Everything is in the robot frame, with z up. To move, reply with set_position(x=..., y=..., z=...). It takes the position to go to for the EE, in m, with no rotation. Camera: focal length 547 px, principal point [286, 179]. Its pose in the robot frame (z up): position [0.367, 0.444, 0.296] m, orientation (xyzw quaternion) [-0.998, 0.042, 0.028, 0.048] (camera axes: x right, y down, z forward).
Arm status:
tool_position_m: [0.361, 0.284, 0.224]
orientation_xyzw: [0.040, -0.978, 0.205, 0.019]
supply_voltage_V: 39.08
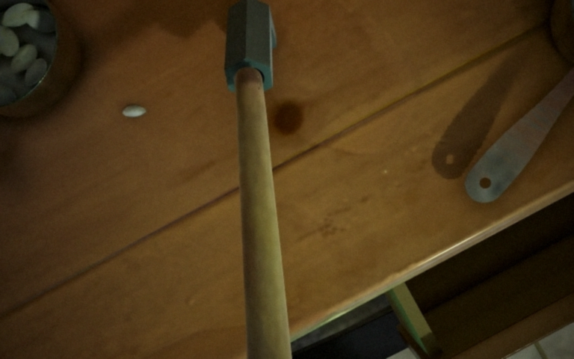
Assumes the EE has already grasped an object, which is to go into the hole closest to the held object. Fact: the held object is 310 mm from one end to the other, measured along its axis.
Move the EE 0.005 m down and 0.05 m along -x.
set_position(x=0.311, y=0.284, z=0.219)
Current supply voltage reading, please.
39.08 V
